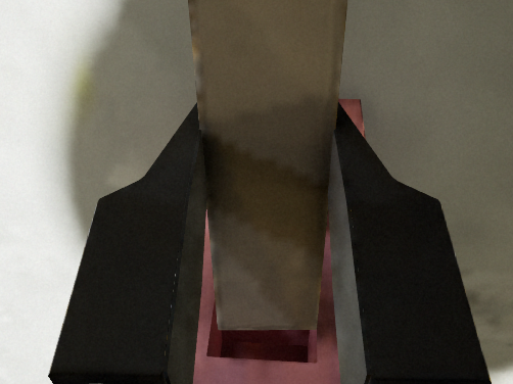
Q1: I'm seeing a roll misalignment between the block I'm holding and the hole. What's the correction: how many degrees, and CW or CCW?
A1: 4° CW

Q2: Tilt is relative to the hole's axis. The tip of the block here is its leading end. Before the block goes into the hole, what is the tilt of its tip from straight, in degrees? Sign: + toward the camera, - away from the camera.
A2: +7°

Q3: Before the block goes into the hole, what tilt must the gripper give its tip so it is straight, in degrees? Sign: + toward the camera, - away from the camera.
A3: -7°

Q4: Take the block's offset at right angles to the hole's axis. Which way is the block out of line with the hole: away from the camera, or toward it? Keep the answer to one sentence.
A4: It is out of line away from the camera.

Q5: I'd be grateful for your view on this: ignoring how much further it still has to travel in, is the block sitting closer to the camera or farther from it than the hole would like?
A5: farther

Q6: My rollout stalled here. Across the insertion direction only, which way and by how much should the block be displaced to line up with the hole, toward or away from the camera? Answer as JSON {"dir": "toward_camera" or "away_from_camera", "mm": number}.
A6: {"dir": "toward_camera", "mm": 2}
